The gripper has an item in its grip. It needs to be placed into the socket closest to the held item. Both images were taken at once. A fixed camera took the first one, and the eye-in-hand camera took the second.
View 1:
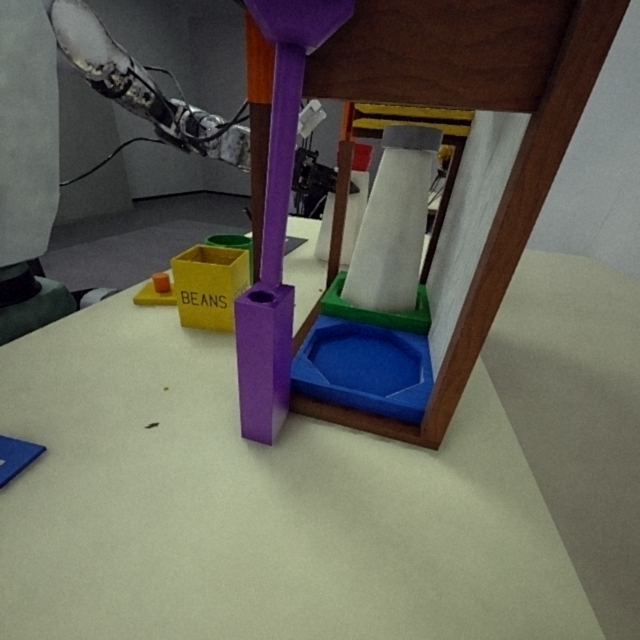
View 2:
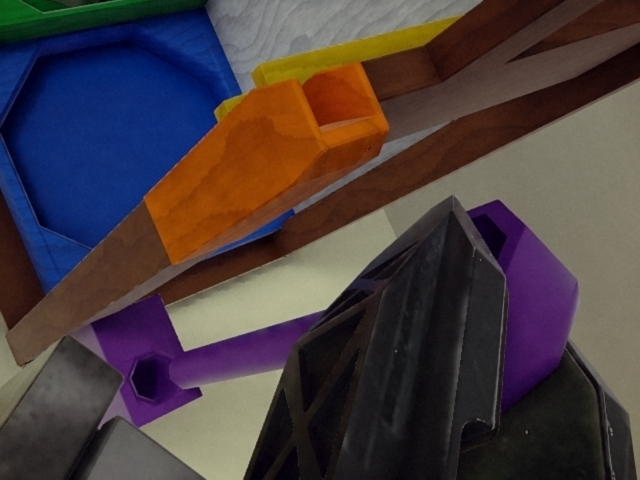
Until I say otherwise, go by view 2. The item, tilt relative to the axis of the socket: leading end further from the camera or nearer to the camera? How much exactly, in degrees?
5.4° nearer
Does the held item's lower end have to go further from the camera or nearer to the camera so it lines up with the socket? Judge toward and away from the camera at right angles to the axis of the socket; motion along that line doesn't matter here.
nearer
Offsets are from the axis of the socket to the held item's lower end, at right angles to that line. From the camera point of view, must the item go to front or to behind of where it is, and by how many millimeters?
To front, 5 mm
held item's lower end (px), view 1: (270, 284)
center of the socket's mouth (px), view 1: (262, 296)
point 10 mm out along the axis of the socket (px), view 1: (262, 276)
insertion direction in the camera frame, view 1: [-0.09, 0.87, 0.48]
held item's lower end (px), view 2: (181, 371)
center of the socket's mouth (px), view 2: (155, 377)
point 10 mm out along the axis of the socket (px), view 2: (167, 373)
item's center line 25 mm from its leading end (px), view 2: (227, 360)
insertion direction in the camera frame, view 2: [-0.48, 0.24, 0.84]
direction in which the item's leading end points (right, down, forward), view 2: [-0.56, 0.24, 0.79]
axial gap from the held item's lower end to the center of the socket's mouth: 7 mm
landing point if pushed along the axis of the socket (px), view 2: (172, 374)
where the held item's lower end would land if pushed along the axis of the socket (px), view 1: (270, 299)
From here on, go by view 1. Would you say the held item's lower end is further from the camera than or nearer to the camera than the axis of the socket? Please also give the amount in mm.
3 mm nearer
